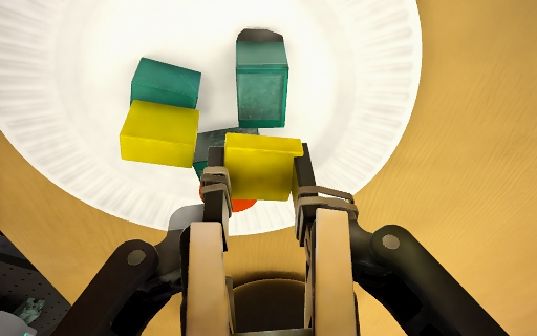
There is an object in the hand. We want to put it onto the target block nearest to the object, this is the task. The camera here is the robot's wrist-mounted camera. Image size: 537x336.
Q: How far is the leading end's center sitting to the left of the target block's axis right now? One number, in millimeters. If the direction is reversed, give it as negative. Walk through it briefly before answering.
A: Leading end at x=258, y=161, target block at x=262, y=100
Gap along the axis ≈ 31.5 mm
Pushed straight on, it lands at x=255, y=117
Its miss has a component of 7.5 px left
Scale that way ≈ 2.01 px/mm
Offset = 7.5 / 2.01 = 3.7 mm
=> +3.7
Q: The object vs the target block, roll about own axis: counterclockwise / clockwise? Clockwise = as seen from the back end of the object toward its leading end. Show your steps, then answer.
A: Across its leading end, its midline runs from x=223, y=159 to x=292, y=163
Matched to the target block, that would run from x=223, y=163 to x=293, y=160
So it's rolled about 8° clockwise
=> clockwise
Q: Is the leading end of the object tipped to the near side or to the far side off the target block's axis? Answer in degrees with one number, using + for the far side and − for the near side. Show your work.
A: If it were straight, the object would be seen about 45° from end-on
It's seen about 46° from end-on
Its back end leans 46 - 45 = 1° to the far side, so its leading end points to the near side
=> -1
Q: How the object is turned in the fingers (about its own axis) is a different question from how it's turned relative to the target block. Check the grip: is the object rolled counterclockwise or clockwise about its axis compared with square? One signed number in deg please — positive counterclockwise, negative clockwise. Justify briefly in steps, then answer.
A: Across its leading end, its midline runs from x=223, y=159 to x=292, y=163
Square in the fingers, that would run from x=223, y=163 to x=293, y=159
So it's rolled about 10° clockwise
=> -10
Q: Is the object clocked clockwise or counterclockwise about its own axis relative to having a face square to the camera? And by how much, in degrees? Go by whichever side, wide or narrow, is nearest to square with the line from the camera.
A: clockwise, 12 degrees
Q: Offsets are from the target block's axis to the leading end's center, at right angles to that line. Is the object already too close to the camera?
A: No
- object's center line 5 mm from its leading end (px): x=259, y=169
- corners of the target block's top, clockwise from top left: x=235, y=67, x=289, y=67, x=285, y=128, x=238, y=129
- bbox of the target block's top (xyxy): [235, 67, 289, 129]
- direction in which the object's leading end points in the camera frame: [-0.08, -0.72, 0.69]
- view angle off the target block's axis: 35 degrees
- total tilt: 1 degree
